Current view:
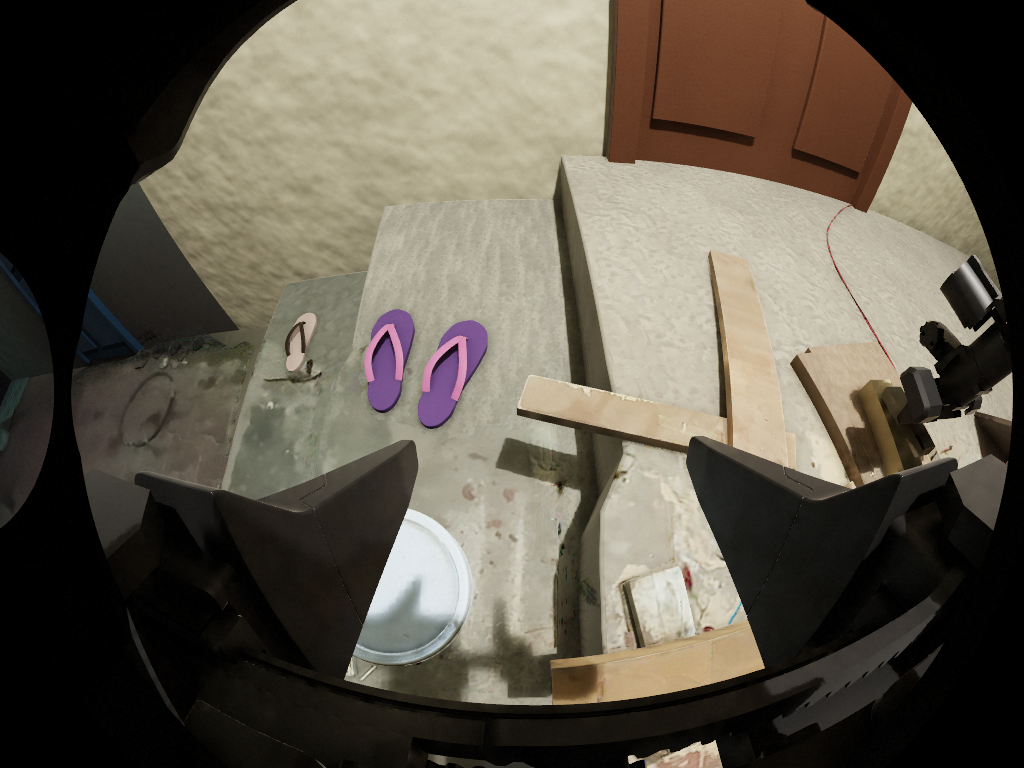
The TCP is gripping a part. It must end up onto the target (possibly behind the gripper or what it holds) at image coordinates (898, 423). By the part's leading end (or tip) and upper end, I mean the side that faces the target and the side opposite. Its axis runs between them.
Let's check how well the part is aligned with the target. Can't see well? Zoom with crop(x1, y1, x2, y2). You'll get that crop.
crop(800, 340, 990, 530)
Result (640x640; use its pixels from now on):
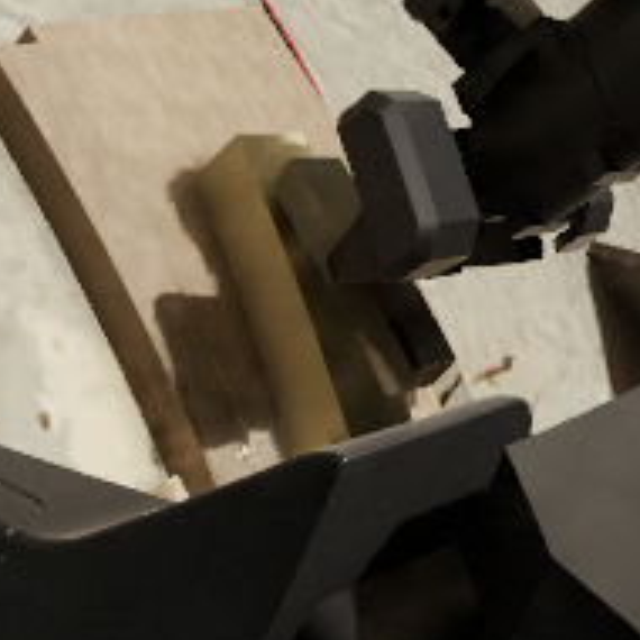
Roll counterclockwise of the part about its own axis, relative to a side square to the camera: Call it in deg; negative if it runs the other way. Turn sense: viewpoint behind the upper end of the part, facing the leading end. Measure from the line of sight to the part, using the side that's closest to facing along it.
-21
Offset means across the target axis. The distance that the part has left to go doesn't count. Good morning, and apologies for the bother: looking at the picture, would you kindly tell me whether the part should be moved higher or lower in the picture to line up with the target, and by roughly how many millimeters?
Higher, by 6.1 mm
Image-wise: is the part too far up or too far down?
Too far down
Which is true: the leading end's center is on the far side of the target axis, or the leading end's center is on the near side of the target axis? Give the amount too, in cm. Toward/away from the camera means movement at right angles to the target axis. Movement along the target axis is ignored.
Unclear from this view: somewhere between 0.90 cm to the near side and 0.40 cm to the far side. A closer look or another angle would help.
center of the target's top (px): [333, 282]
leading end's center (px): [353, 283]
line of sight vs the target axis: 59 degrees
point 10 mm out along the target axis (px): [347, 270]
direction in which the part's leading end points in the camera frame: [0.07, 0.70, 0.71]
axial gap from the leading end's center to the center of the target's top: 1.36 cm
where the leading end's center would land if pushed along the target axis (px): [333, 299]
